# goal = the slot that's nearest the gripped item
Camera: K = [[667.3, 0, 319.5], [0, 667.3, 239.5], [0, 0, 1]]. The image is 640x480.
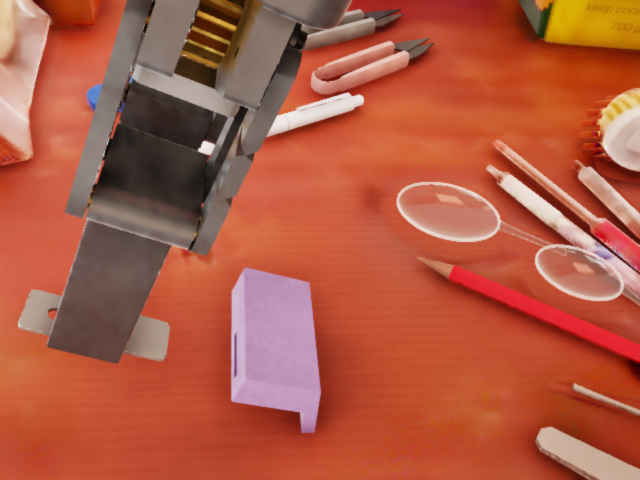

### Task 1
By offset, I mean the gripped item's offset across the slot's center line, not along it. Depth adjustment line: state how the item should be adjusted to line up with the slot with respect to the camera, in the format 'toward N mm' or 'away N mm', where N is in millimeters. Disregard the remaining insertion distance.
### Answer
away 3.3 mm

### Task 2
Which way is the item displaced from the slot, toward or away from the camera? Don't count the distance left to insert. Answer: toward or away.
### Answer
toward

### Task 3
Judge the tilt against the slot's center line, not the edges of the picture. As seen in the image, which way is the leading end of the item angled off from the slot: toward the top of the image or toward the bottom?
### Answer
bottom

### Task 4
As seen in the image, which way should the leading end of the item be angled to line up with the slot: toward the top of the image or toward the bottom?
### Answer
top
